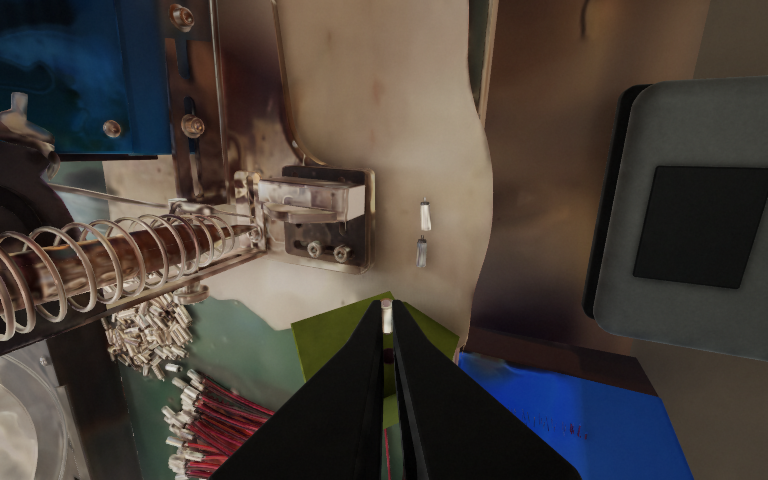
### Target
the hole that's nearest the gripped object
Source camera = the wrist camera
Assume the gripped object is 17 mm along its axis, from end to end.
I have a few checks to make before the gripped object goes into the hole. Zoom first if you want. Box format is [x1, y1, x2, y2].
[350, 280, 450, 380]
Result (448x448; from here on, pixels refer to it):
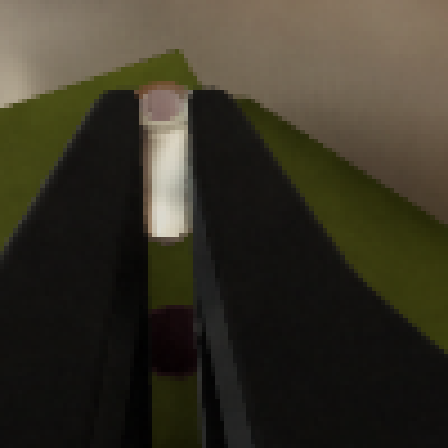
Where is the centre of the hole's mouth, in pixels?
(175, 340)
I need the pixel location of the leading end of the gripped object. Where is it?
(167, 241)
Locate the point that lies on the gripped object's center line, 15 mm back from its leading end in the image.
(161, 119)
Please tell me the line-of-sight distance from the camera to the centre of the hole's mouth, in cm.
13.2 cm
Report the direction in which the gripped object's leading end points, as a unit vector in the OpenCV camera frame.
[0.04, 0.78, 0.63]
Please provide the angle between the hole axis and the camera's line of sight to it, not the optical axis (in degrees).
34°
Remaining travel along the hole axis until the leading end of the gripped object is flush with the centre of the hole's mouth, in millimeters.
10.8 mm
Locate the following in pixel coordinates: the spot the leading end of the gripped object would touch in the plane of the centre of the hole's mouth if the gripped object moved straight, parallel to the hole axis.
(171, 321)
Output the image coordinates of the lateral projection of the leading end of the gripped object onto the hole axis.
(171, 260)
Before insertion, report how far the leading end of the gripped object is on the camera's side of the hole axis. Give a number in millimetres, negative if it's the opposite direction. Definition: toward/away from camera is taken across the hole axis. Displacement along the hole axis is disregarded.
-1.8
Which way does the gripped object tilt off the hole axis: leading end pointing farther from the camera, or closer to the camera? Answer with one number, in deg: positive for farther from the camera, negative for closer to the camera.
+2
